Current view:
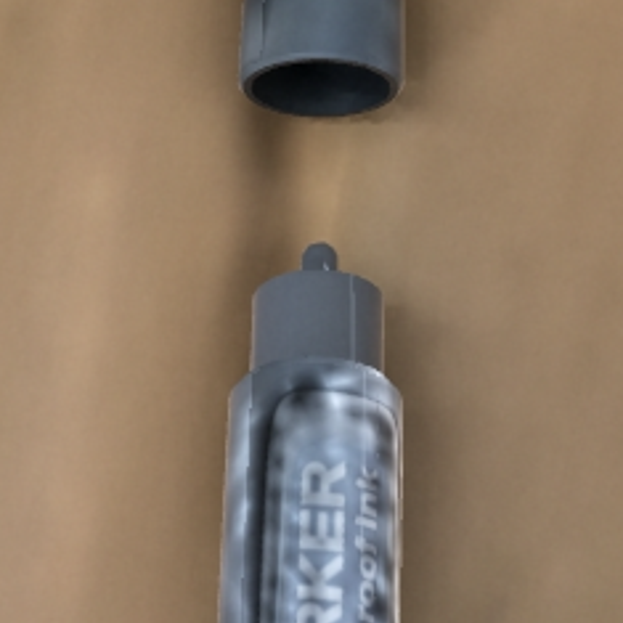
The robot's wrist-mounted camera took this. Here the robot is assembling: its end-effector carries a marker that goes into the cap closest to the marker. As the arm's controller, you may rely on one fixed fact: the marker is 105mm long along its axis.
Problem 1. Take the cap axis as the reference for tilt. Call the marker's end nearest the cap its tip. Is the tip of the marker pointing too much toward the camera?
No
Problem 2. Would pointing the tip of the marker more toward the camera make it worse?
No
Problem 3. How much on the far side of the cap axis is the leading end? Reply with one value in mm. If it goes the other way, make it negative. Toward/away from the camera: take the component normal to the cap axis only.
-3.0
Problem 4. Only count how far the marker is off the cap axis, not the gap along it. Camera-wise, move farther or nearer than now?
Farther
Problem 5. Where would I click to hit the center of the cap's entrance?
(320, 89)
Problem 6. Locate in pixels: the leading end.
(320, 244)
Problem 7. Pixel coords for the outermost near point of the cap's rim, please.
(321, 61)
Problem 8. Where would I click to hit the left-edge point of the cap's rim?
(250, 88)
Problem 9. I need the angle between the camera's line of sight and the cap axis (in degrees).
68.7
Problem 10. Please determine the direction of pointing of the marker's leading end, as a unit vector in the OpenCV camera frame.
[0.05, -0.95, 0.31]
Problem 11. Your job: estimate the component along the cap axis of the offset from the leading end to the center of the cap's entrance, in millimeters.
19.2
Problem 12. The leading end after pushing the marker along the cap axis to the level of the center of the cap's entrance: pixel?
(325, 79)
